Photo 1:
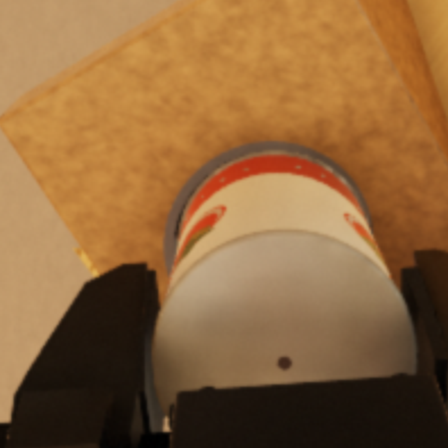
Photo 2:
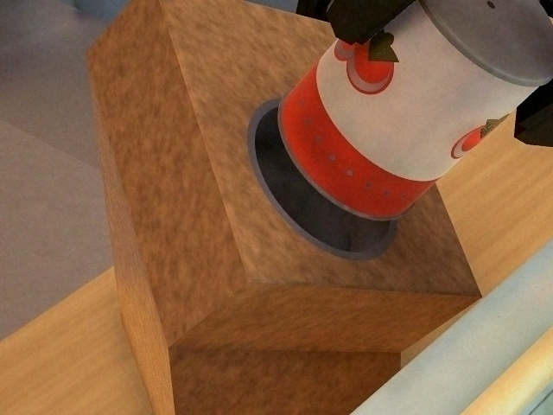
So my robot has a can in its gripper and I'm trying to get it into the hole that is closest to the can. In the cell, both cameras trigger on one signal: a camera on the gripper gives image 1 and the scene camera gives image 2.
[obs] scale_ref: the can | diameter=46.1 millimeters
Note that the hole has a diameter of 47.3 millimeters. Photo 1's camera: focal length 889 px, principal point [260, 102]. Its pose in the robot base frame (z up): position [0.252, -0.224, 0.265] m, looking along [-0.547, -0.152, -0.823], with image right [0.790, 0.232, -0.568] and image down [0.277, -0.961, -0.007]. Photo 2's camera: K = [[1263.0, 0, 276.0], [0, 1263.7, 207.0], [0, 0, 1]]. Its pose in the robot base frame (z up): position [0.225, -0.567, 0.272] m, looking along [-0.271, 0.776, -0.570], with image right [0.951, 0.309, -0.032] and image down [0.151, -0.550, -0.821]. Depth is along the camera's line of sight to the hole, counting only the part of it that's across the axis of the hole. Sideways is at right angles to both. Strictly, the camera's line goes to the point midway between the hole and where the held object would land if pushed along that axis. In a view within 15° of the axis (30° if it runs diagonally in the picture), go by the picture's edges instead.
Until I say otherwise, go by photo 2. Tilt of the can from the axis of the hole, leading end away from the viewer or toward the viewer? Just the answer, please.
Away
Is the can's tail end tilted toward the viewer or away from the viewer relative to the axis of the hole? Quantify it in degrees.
2° toward
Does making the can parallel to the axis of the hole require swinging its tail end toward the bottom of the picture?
Yes
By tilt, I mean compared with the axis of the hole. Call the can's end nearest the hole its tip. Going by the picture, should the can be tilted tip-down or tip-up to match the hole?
tip-up
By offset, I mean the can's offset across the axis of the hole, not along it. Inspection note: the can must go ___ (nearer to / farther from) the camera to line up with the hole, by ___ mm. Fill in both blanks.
Nearer to, 2.9 mm
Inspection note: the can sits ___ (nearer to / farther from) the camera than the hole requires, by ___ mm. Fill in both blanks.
Farther from, 2.9 mm
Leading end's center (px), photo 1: [274, 245]
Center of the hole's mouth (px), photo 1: [269, 244]
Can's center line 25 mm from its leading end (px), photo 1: [278, 285]
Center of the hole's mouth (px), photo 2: [324, 177]
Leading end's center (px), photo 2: [349, 150]
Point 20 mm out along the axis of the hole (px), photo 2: [372, 136]
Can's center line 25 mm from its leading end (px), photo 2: [404, 93]
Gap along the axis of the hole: 9.9 mm
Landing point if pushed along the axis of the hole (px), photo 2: [326, 169]
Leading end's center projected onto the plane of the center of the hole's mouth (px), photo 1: [270, 232]
